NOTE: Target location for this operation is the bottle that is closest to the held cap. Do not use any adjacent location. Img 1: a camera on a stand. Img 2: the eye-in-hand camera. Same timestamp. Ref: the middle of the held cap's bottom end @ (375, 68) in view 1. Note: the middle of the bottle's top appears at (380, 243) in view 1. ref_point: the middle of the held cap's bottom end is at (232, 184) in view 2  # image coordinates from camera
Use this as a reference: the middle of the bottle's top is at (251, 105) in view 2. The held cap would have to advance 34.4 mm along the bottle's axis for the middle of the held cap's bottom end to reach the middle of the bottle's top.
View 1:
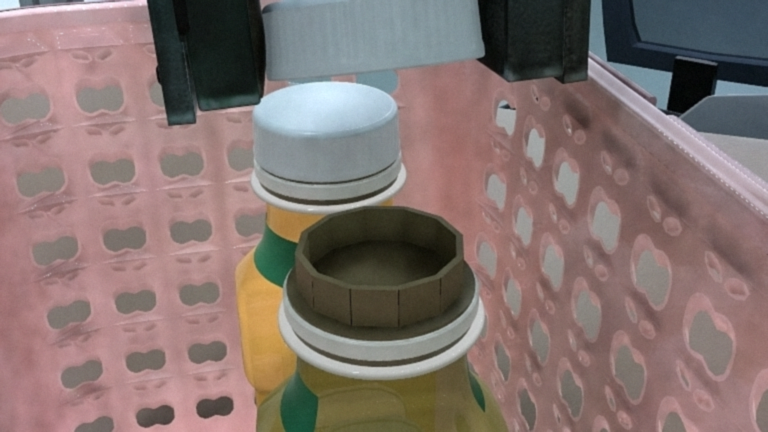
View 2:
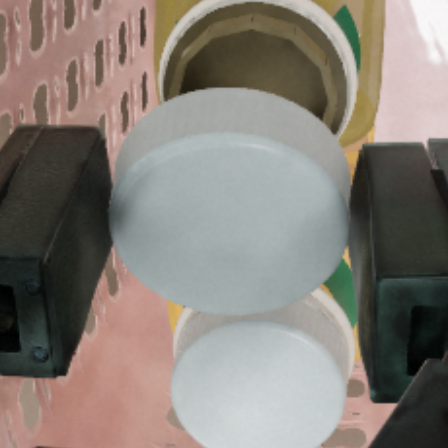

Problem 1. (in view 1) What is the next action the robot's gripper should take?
Tilt the held cap's tail end 6 degrees to the right and 17 degrees nearer to the camera, pivoting on its leading end. Move the held cap 3.4 mm nearer to the camera. Then push it straight on.
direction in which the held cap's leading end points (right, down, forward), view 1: [0.11, 0.97, 0.21]
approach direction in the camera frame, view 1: [0.01, 0.88, 0.48]
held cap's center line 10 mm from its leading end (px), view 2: (229, 223)
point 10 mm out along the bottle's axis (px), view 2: (246, 120)
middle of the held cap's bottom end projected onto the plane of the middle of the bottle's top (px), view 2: (249, 121)
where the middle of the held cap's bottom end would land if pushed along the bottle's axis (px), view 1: (378, 234)
